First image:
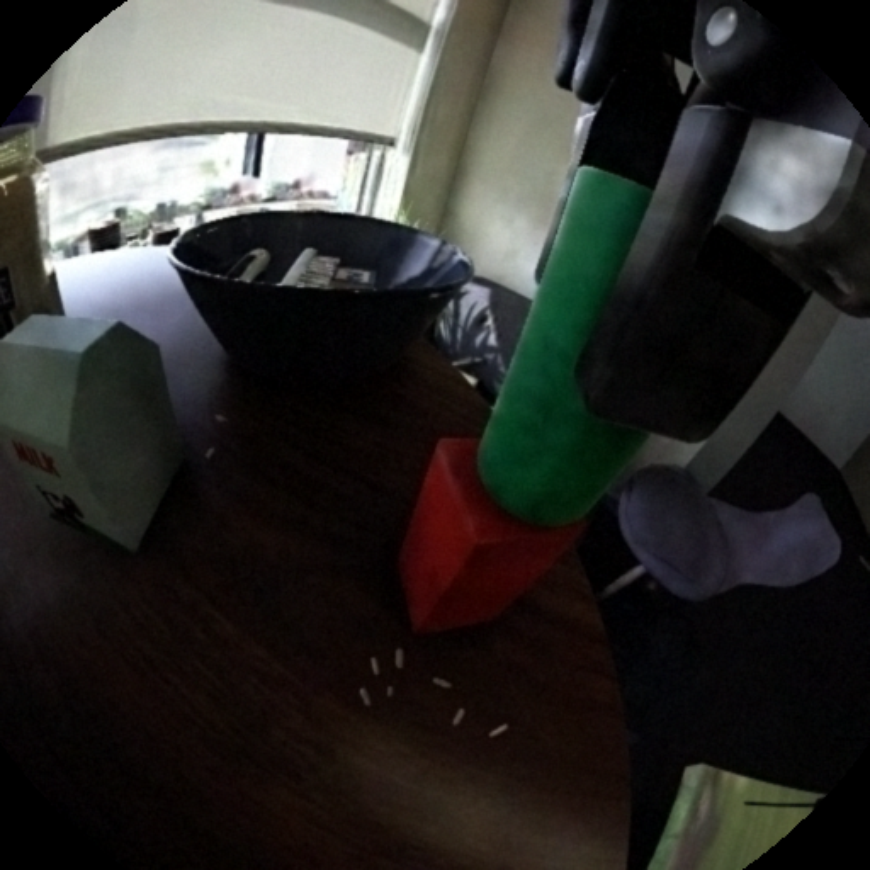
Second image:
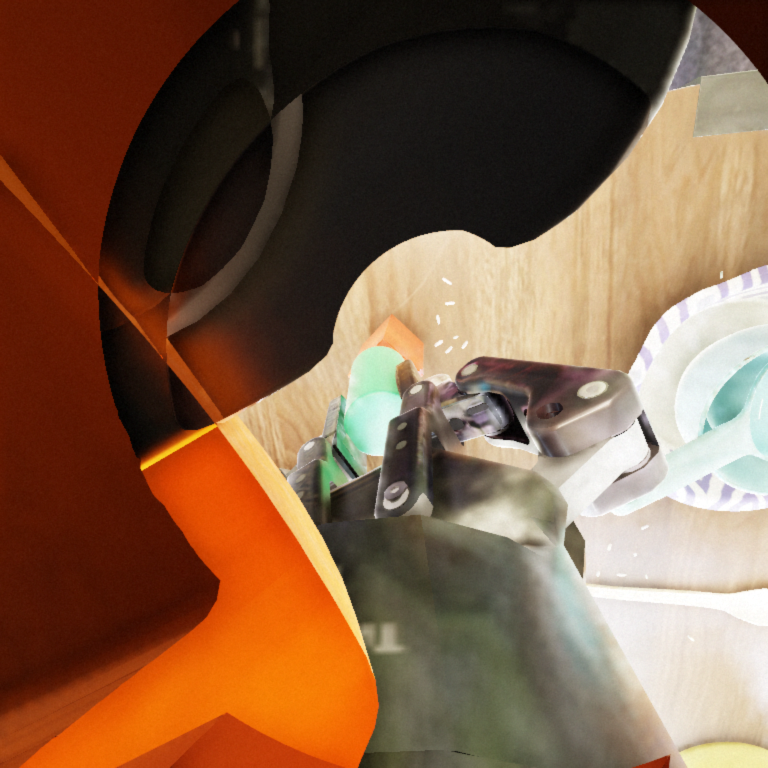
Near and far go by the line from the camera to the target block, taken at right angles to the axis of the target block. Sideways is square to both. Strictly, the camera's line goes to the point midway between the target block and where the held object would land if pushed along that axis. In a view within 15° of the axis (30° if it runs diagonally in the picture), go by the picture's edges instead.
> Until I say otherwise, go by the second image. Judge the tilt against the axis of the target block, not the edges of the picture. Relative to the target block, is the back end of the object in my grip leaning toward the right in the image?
Yes
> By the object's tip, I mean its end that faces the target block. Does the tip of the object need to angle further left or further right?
Further right
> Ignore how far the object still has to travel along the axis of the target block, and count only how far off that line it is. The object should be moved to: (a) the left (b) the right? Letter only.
b
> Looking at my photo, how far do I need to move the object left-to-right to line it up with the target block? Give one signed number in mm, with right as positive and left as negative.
+3.4 mm
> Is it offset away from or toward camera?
Toward
